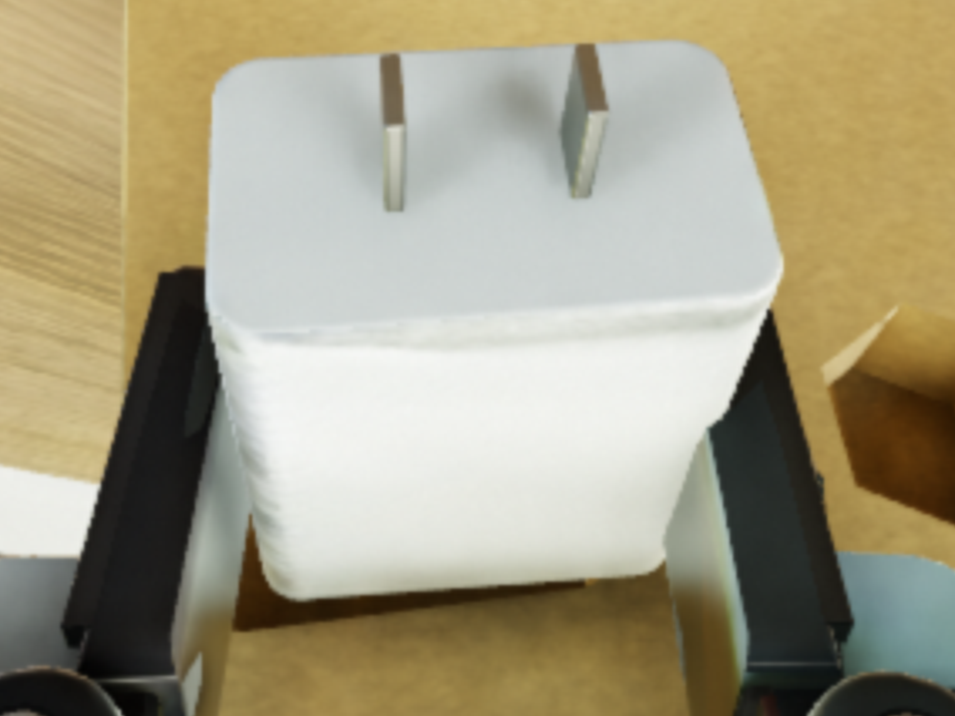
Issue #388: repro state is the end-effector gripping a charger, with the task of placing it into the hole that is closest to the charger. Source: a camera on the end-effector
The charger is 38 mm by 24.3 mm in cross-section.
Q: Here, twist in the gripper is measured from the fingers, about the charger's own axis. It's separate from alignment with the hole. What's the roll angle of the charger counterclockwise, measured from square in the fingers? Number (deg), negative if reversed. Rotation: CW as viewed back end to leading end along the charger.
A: 5
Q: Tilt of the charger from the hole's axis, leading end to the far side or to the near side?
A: Near side
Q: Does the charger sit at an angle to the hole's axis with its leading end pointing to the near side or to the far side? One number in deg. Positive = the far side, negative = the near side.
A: -7
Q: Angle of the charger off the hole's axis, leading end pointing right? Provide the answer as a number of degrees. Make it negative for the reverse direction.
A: 0
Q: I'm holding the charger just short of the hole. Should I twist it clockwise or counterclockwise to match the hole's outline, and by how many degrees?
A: Counterclockwise, 3 degrees.
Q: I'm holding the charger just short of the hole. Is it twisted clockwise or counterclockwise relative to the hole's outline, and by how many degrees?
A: Clockwise, 3 degrees.
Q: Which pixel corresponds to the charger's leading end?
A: (459, 470)
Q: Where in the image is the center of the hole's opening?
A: (400, 477)
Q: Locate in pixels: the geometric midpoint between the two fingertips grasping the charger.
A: (462, 336)
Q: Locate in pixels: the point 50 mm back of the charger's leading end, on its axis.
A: (479, 153)
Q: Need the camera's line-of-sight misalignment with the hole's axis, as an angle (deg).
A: 17°
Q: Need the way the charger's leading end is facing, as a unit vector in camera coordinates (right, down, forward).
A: [-0.03, 0.61, 0.79]
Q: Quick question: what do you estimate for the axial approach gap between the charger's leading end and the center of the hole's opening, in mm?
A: 4.6 mm
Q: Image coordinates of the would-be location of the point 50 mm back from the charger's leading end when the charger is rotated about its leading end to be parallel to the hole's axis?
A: (483, 229)
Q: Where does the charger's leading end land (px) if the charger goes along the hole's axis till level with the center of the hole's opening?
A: (457, 483)
